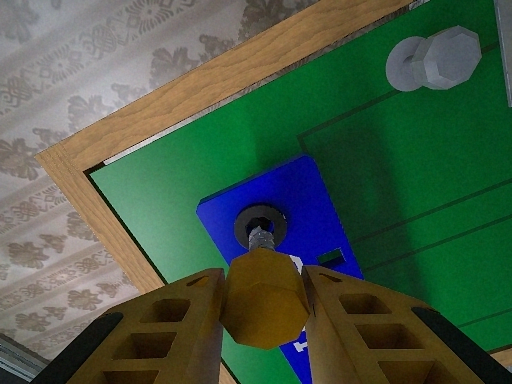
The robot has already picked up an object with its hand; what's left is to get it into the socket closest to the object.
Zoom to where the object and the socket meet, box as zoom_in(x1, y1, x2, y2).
zoom_in(210, 190, 310, 290)
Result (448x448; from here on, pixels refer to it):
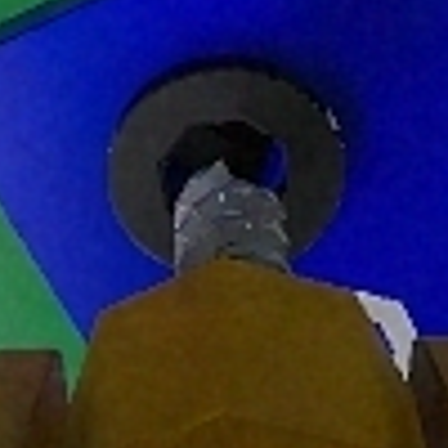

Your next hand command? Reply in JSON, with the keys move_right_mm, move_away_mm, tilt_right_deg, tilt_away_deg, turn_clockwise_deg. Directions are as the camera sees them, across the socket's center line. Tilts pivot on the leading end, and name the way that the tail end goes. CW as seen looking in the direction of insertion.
{"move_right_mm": -0.3, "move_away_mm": 0.4, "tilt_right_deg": 0, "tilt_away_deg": -1, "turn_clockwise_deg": 0}

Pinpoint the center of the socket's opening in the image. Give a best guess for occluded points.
x=225, y=178

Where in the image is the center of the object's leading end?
x=229, y=203

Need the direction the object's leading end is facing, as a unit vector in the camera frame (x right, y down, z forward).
[0.00, -0.37, 0.93]

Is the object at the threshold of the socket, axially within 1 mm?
no

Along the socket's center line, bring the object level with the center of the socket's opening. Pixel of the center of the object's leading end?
x=228, y=174

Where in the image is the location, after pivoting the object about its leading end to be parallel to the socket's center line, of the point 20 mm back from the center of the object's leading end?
x=234, y=328

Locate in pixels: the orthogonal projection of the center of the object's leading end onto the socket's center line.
x=226, y=206

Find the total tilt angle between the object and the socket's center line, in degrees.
1
